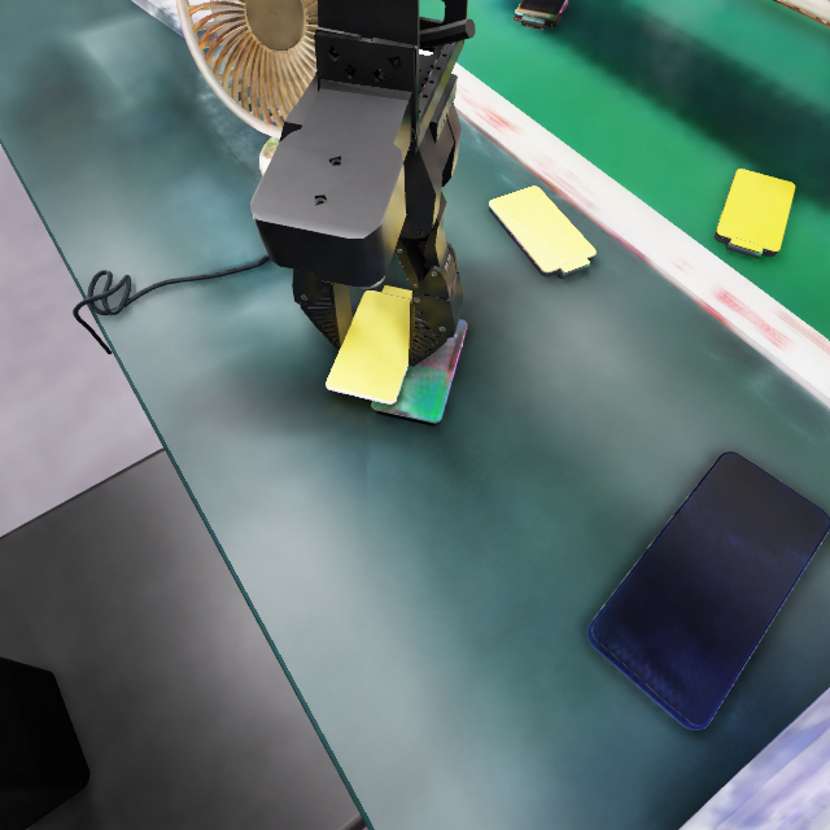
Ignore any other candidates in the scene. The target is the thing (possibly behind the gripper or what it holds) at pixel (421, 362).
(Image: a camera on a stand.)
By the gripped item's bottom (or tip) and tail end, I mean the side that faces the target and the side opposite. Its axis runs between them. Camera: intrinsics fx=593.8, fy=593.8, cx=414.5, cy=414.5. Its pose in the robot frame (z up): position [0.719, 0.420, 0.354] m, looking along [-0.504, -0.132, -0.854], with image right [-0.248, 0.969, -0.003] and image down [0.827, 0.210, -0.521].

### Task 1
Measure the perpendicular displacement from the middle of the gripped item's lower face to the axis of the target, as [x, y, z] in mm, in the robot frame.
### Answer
[3.7, 32.6, 0.0]
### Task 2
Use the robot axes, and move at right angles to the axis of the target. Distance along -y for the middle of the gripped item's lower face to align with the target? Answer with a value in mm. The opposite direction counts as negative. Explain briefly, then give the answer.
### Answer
Move right ≈ 30.1 mm, along [-0.29, 0.96, 0.00]
Move farther from the camera ≈ -13.1 mm, along [-0.96, -0.29, 0.00]
y: 30.1 × 0.96 + -13.1 × -0.29 = 32.7 mm
=> -32.7
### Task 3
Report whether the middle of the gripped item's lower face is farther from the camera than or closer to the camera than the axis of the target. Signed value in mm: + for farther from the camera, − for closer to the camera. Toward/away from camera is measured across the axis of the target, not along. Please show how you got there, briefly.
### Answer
Bottom at [379, 344], target at [421, 362]
Gap along the axis ≈ 5.8 mm
Pushed straight on, it lands at [379, 349]
Its miss has a component of 14.4 px farther from the camera
Scale that way ≈ 1.1 px/mm
Offset = 14.4 / 1.1 = 13.1 mm
=> 13.1
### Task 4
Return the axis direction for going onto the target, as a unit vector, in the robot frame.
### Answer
[0.00, 0.00, -1.00]
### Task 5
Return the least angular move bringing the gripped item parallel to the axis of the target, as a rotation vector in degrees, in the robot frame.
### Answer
[2, 1, 0]
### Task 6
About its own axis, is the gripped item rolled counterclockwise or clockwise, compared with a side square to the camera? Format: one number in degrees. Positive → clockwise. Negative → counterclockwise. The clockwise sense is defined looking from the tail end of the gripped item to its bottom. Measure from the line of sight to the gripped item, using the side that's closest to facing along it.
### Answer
19
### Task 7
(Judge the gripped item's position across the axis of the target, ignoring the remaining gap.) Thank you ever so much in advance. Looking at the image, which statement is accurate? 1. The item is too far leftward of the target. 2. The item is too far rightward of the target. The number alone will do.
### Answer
1
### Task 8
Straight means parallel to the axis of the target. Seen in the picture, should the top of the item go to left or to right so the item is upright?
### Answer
left
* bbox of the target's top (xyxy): [369, 307, 469, 424]
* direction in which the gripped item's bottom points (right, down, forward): [-0.03, 0.52, 0.85]
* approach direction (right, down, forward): [0.00, 0.52, 0.85]
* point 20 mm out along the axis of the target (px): [421, 344]
